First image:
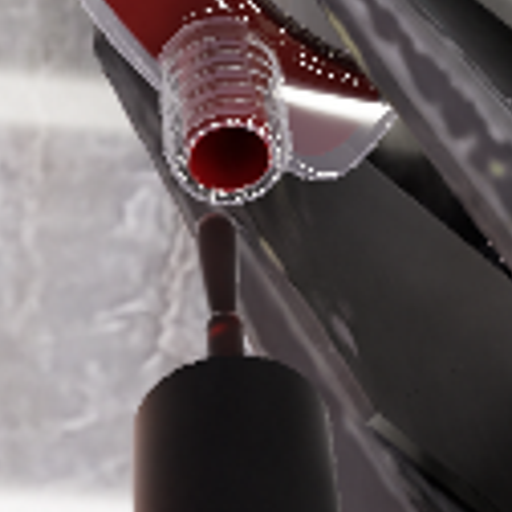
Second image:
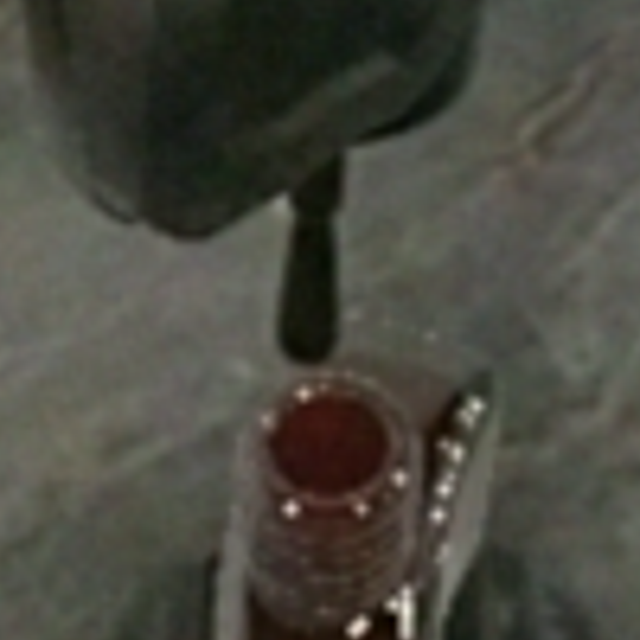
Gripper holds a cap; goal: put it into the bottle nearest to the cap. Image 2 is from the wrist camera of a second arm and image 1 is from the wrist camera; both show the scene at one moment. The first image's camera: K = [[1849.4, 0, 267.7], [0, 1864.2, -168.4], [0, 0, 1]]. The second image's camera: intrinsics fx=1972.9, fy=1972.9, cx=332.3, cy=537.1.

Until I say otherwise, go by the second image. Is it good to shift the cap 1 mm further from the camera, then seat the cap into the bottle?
Not yet. That move goes the wrong way. Swing the cap's back end 4° to the left and 3° nearer to the camera, pivoting on its leading end. Move the cap 1 mm nearer to the camera. Then push it straight in.
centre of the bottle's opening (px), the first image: (229, 159)
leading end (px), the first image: (216, 226)
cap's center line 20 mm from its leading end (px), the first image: (225, 385)
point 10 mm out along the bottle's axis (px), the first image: (234, 234)
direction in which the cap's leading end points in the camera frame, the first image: [-0.06, -0.43, 0.90]
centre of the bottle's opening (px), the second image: (328, 443)
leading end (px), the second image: (306, 348)
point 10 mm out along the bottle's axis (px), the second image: (324, 353)
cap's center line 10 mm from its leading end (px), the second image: (311, 235)
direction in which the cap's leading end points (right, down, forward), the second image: [-0.04, 0.52, 0.85]
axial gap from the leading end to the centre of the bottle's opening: 9 mm
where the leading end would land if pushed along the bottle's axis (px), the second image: (311, 427)
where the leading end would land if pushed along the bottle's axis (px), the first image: (212, 160)

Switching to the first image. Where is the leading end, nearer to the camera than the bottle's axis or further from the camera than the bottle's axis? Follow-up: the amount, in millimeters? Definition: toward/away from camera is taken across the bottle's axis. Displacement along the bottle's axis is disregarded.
0 mm
